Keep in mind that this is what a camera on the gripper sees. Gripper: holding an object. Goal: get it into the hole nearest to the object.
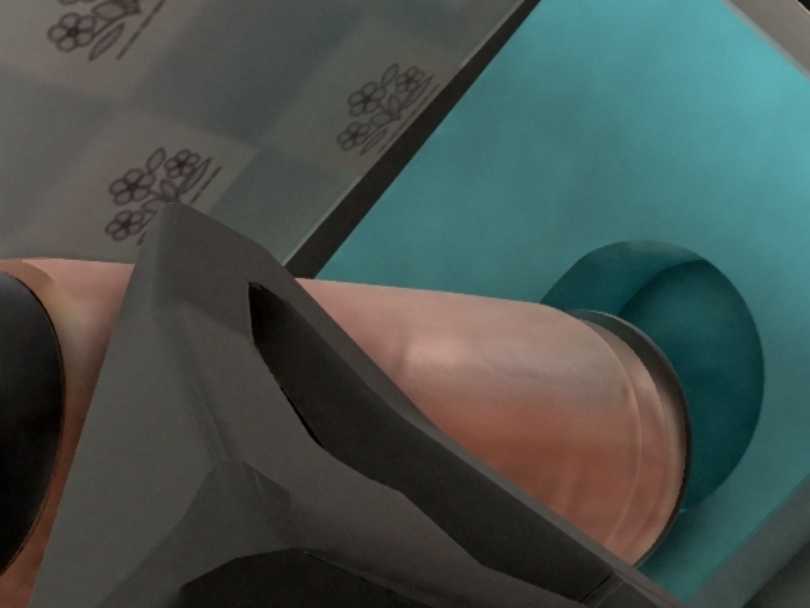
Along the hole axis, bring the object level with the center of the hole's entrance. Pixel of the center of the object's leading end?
x=588, y=446

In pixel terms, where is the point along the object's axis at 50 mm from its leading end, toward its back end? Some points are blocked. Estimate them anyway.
x=388, y=442

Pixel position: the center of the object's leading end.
x=574, y=447

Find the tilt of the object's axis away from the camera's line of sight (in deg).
31 deg

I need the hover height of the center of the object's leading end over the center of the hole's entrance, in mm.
5.4 mm

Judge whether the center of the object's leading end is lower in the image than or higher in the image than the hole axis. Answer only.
lower

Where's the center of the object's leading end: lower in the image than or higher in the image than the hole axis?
lower

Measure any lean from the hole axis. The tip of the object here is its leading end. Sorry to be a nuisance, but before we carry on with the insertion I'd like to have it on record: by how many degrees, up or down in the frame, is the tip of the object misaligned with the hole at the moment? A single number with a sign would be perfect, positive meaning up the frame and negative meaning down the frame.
-2°

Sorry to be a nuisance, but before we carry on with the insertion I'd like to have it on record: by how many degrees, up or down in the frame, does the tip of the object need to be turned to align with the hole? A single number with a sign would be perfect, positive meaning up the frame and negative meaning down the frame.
+2°

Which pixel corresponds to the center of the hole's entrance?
x=630, y=379

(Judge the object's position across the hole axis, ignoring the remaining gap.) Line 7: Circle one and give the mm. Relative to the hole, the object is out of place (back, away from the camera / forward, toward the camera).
Back, away from the camera, 8.3 mm

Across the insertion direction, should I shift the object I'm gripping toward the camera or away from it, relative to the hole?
I should shift it toward the camera.

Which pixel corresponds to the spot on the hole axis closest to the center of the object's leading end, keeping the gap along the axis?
x=617, y=378

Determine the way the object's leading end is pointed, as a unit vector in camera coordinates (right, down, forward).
[0.54, 0.17, 0.82]

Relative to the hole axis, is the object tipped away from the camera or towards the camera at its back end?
away

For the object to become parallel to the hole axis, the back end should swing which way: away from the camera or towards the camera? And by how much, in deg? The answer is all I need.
towards, 3 deg

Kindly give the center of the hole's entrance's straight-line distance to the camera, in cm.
22.4 cm

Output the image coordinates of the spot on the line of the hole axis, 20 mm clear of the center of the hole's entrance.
x=577, y=375

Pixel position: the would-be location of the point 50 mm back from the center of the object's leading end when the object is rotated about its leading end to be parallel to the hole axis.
x=404, y=454
